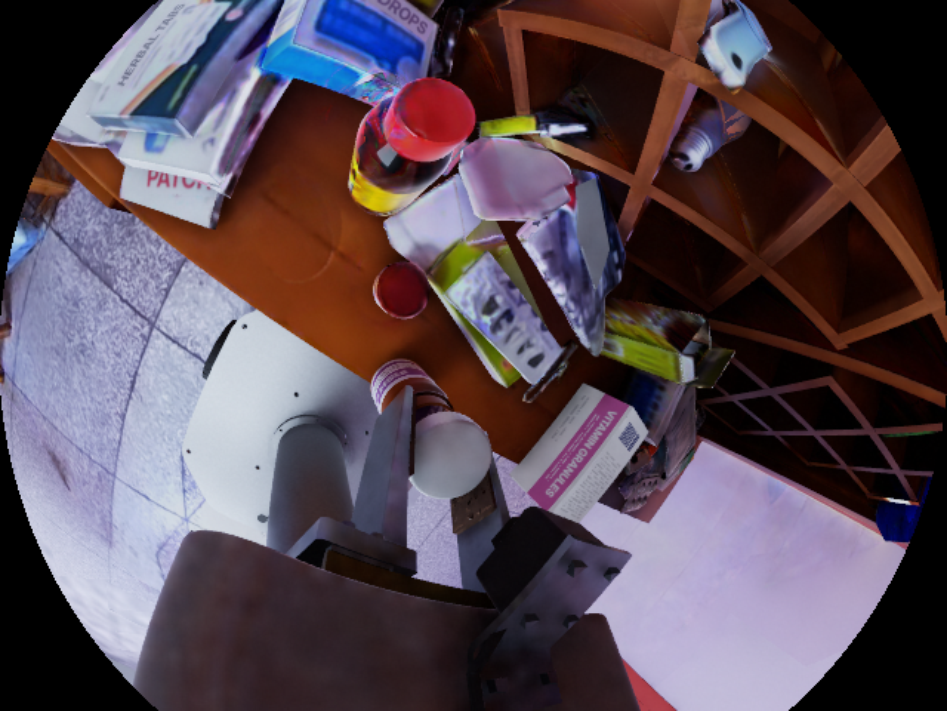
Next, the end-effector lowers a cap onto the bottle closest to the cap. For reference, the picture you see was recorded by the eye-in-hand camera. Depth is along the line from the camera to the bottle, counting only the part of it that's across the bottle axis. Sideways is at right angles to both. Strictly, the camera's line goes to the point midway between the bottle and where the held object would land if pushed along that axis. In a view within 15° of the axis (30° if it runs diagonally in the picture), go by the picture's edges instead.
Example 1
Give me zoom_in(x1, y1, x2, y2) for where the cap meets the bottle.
zoom_in(380, 350, 530, 500)
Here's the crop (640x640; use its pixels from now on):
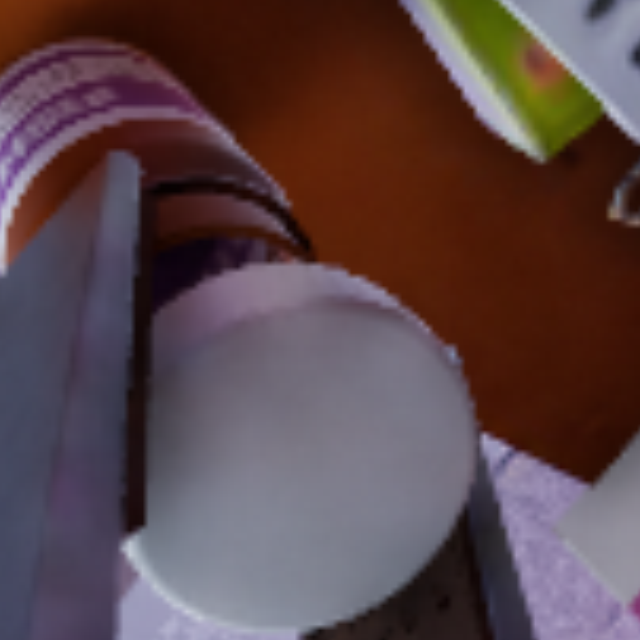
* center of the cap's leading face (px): [272, 431]
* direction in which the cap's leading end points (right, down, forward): [-0.38, -0.15, 0.91]
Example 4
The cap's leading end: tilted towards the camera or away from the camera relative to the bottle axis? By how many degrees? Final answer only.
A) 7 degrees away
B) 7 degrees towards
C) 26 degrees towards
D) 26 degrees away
A
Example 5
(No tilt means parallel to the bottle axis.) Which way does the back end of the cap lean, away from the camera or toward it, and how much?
Toward the camera, 7 degrees.
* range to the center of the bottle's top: 15.8 cm
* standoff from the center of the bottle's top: 18.7 mm
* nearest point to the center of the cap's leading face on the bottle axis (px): [268, 432]
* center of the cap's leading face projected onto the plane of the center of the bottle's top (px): [213, 348]
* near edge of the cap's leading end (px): [176, 295]
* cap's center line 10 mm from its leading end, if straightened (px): [309, 483]
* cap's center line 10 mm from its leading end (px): [303, 474]
